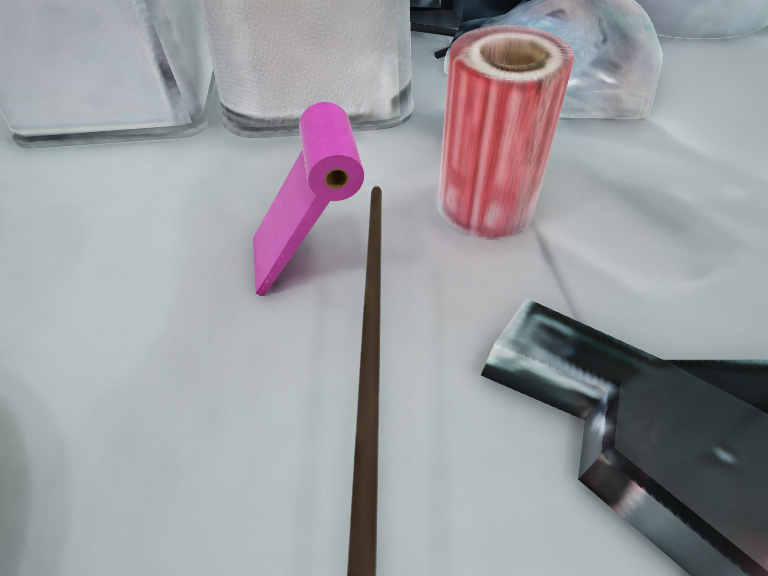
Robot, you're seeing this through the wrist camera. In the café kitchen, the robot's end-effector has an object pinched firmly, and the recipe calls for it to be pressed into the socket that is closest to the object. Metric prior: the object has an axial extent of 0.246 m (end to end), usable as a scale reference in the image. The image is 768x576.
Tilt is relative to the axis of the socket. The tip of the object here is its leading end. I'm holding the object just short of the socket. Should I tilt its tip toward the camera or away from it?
Away from the camera.
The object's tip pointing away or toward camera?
toward
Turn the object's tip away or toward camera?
away
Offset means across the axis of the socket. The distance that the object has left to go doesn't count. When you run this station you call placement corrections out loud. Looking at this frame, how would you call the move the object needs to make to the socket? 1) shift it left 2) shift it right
1
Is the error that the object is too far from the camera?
Yes
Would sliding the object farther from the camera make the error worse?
Yes
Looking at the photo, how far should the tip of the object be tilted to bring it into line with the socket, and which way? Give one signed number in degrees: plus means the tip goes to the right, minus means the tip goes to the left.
-12.9°
